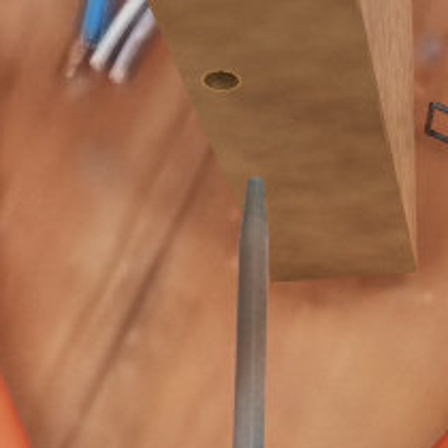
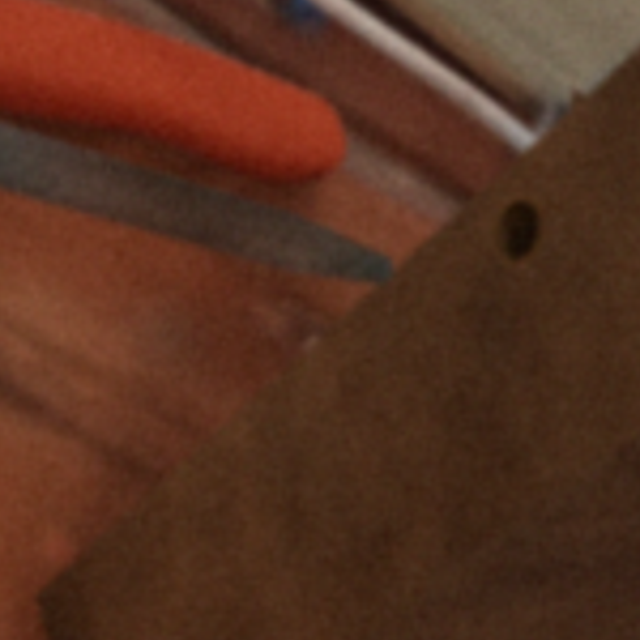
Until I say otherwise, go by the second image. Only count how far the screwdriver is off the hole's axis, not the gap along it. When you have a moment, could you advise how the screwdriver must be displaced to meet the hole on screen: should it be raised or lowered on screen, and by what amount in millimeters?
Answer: Raised, 6.2 mm

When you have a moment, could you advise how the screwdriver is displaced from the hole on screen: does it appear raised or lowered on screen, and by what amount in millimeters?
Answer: Lowered, 6.2 mm

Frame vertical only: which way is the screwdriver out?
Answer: Toward the bottom
